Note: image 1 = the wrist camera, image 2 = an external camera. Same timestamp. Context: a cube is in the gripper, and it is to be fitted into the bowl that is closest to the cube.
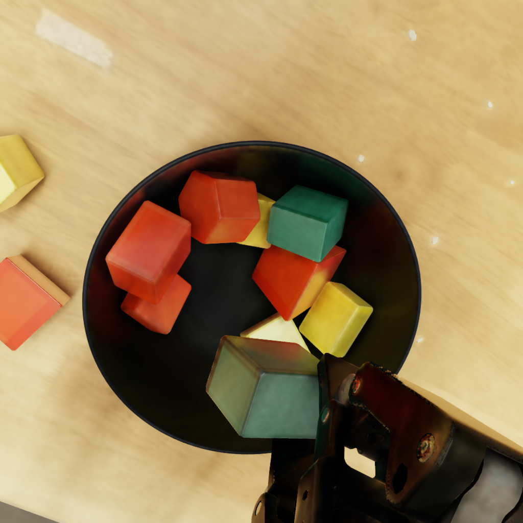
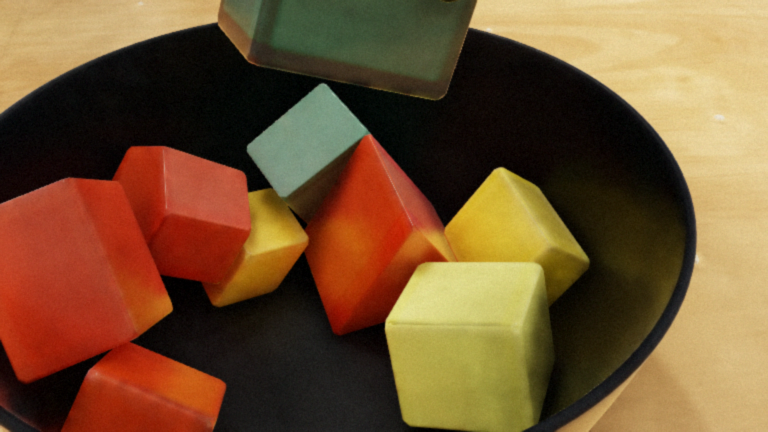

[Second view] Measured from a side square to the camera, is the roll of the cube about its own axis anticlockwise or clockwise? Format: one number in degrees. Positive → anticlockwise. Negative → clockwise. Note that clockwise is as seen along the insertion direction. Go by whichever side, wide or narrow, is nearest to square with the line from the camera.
24

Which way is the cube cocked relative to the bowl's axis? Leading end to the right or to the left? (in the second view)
left

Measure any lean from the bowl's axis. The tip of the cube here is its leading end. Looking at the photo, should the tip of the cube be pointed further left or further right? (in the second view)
It should be pointed further right.

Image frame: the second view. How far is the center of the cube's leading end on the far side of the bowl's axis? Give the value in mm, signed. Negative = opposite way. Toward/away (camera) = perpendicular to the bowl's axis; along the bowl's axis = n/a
-11.2

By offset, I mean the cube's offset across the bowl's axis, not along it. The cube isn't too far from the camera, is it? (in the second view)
No, it isn't.

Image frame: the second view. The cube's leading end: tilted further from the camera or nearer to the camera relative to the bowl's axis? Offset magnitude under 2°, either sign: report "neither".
nearer

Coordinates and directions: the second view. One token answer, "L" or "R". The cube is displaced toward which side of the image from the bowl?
R
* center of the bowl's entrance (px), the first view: (256, 314)
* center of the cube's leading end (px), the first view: (252, 365)
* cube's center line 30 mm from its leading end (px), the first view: (285, 399)
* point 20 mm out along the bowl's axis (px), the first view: (258, 332)
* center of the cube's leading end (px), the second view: (329, 63)
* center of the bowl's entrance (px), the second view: (315, 157)
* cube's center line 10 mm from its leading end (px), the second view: (343, 13)
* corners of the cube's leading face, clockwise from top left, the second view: (213, 23), (389, 61), (446, 103), (247, 65)
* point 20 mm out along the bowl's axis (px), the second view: (310, 81)
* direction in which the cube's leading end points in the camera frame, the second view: [-0.30, 0.88, 0.38]
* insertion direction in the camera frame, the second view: [0.00, 0.78, 0.63]
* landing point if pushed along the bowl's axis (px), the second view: (335, 184)
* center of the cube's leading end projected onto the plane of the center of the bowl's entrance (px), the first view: (249, 335)

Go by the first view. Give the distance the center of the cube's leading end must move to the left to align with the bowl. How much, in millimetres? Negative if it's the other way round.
-4.7

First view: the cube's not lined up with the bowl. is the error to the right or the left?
to the left
